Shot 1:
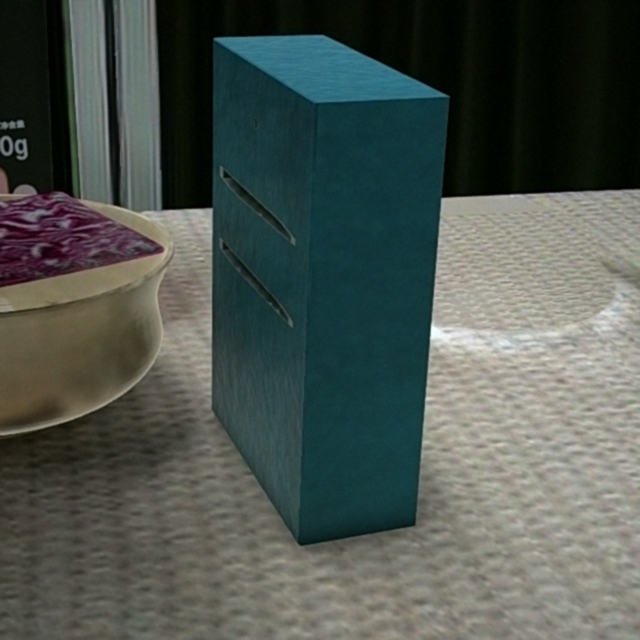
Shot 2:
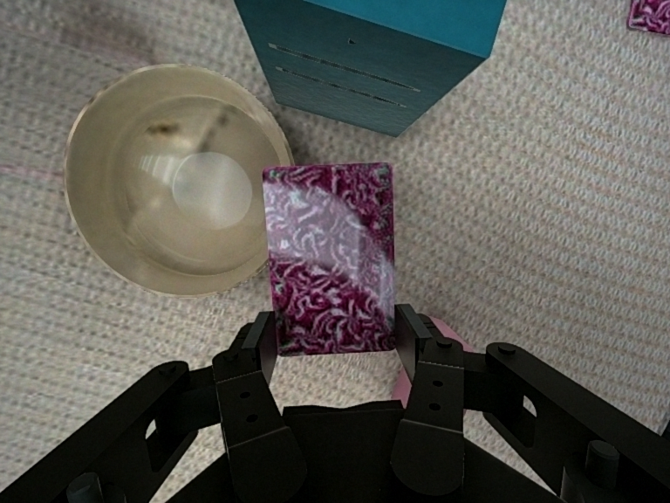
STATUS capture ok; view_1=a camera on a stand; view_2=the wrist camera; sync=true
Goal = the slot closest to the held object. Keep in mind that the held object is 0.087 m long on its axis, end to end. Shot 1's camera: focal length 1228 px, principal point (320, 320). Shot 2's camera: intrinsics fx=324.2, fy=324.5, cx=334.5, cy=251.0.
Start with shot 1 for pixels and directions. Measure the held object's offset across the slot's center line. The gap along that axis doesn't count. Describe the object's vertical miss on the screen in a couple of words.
Too far down
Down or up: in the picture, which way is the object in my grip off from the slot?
down
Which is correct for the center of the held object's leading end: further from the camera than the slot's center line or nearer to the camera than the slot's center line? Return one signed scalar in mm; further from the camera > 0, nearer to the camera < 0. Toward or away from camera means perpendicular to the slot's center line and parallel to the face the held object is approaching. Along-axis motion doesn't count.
-2.2
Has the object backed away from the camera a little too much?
No
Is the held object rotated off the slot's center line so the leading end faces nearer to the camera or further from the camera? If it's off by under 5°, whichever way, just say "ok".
further
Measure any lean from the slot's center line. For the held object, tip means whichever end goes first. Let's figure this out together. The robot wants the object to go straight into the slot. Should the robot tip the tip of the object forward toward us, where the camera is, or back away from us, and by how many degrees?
Forward toward us, 17 degrees.
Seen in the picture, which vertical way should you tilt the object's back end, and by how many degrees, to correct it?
Up, 5°
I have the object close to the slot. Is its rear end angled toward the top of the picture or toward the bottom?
Bottom
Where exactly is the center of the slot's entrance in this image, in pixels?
(254, 204)
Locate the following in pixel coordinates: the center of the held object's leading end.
(111, 219)
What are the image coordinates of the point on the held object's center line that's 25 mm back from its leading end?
(22, 235)
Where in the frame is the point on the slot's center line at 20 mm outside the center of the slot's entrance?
(183, 210)
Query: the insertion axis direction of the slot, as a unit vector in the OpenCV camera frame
[0.93, -0.10, 0.34]
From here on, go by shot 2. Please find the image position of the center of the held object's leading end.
(327, 164)
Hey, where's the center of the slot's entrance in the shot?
(346, 68)
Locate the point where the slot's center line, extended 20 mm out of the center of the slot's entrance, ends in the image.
(333, 117)
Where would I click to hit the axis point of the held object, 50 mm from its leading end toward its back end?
(333, 277)
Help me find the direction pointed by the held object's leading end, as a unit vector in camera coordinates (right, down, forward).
[-0.05, -0.99, -0.14]
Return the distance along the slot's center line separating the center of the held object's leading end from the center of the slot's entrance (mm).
39.8 mm
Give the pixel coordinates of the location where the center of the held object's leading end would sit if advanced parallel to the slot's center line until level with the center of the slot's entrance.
(351, 70)
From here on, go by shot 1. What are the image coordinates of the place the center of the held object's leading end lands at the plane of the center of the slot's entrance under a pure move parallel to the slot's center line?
(257, 208)
